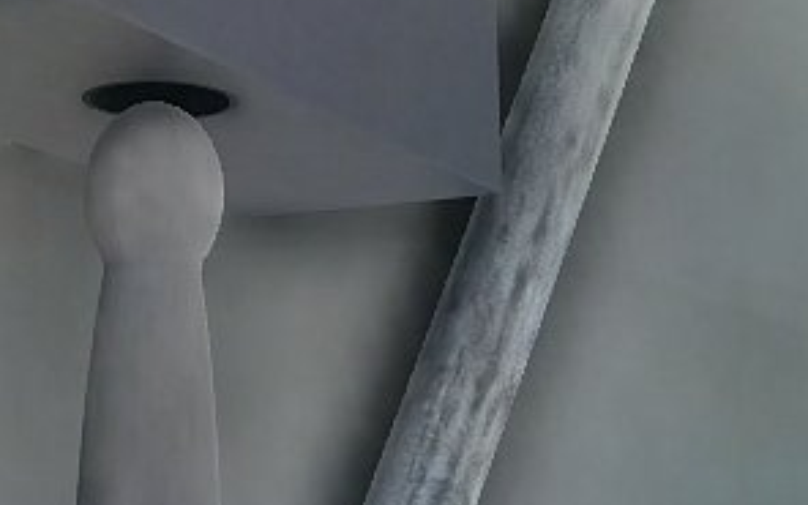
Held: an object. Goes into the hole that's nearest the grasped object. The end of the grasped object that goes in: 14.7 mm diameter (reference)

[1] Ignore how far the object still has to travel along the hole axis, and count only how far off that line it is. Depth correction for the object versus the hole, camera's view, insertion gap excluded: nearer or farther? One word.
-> farther

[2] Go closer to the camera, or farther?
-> Farther.
